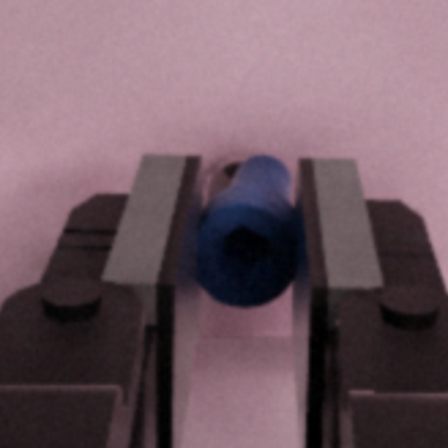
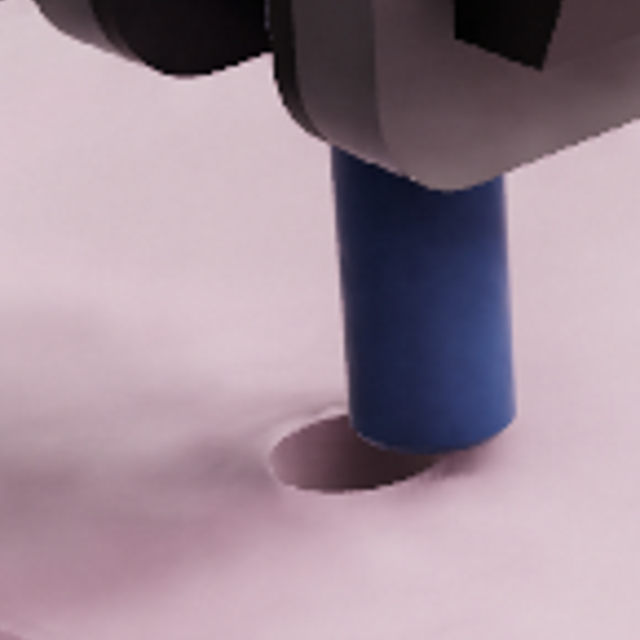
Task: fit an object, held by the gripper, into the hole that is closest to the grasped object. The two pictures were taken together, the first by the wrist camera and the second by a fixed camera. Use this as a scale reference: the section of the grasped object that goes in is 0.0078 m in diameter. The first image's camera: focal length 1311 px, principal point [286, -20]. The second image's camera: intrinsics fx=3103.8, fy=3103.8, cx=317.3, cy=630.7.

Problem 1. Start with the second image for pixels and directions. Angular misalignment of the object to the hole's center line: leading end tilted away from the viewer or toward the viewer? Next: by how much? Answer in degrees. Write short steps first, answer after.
If it were straight, the object would be seen about 65° from end-on
It's seen about 67° from end-on
Its rear end leans 67 - 65 = 2° away from the viewer, so its leading end points toward the viewer
Answer: 2° toward
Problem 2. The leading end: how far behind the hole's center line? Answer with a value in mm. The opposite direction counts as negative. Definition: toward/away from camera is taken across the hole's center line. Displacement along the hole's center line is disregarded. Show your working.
The second image: leading end at [433, 424], hole at [358, 448]
The first image: leading end at [263, 182], hole at [240, 193]
Let g be the gap along the axis, d the offset away from the second image's camera, and s the offset to the right in the second image
s ≈ 3.6 mm
In the second image it looks 0.6 mm out along the axis: 0.9 g + 0.43 d - 0.01 s = 0.6
In the first image it looks 2.5 mm across the axis (right is positive): -0.91 d + 0.4 s = 2.5
Solving: g = 1.3 mm, d = -1.2 mm
Answer: -1.2
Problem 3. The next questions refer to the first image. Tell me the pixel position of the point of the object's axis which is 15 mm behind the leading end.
[253, 221]
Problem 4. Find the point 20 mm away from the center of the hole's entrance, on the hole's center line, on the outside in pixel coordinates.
[222, 259]
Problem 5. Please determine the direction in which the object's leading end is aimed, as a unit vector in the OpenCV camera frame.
[0.06, -0.16, 0.98]
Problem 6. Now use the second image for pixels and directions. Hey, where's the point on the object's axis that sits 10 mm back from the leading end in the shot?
[421, 219]
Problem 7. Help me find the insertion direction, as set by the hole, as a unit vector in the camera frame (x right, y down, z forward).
[0.13, 0.87, 0.48]
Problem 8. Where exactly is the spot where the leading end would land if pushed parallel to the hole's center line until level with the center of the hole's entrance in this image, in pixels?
[436, 448]
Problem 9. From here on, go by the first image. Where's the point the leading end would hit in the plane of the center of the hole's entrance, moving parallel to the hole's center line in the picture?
[264, 178]
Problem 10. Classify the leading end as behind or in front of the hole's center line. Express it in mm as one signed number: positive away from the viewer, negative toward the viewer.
-2.8
